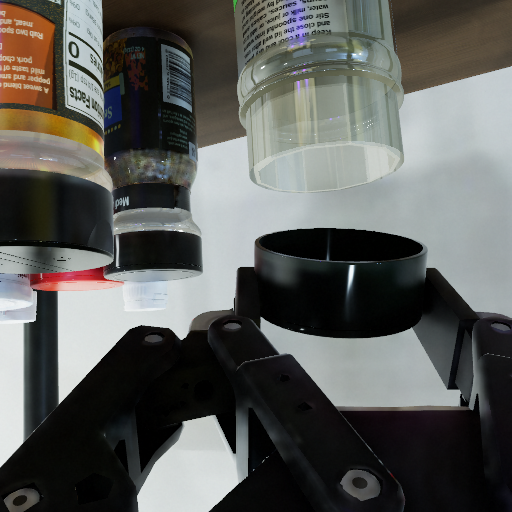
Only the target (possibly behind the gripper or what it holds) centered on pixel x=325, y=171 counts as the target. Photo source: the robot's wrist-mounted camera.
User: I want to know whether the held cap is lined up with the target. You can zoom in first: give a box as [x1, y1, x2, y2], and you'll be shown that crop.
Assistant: [232, 40, 512, 320]
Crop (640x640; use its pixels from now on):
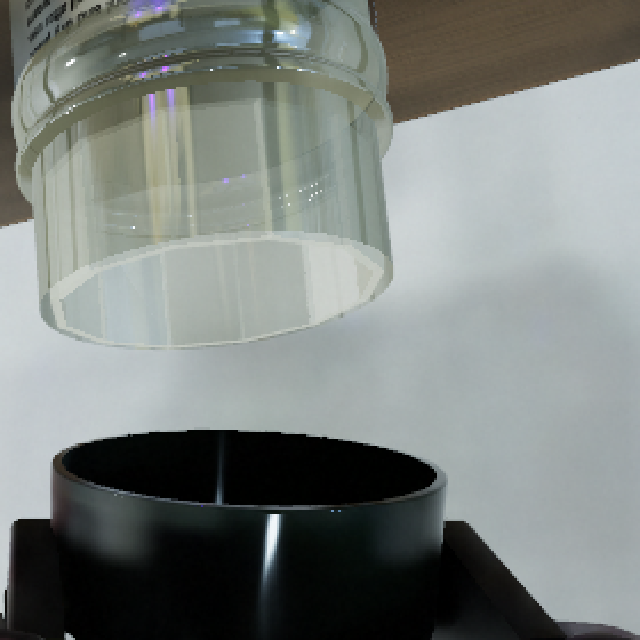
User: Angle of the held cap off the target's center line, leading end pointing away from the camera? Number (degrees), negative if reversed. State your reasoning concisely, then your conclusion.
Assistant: If it were straight, the held cap would be seen about 80° from end-on
It's seen about 101° from end-on
Its rear end leans 101 - 80 = 21° further from the camera, so its leading end points nearer to the camera
Answer: -21
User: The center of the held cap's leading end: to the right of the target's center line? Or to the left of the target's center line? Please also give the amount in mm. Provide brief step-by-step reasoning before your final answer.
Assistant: Leading end at [244, 462], target at [213, 300]
Gap along the axis ≈ 24.7 mm
Pushed straight on, it lands at [228, 293]
Its miss has a component of 15.8 px to the right
Scale that way ≈ 7.01 px/mm
Offset = 15.8 / 7.01 = 2.3 mm
Answer: 2.3 mm right
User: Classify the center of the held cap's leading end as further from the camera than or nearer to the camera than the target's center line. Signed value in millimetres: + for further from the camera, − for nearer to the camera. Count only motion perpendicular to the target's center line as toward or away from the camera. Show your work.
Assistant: Leading end at [244, 462], target at [213, 300]
Gap along the axis ≈ 24.7 mm
Pushed straight on, it lands at [228, 293]
Its miss has a component of 4.5 px nearer to the camera
Scale that way ≈ 2.2 px/mm
Offset = 4.5 / 2.2 = 2.0 mm
Answer: -2.0
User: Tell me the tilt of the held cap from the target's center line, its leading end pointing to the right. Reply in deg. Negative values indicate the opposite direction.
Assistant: 8
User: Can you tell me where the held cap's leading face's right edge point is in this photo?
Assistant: [445, 469]
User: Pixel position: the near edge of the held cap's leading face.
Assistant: [238, 508]
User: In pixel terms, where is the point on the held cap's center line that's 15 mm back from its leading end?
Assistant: [239, 565]
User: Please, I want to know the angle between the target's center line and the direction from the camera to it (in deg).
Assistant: 72
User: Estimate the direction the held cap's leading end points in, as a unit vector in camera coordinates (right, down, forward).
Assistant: [0.01, -0.97, -0.23]
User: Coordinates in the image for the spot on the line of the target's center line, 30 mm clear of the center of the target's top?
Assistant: [231, 503]
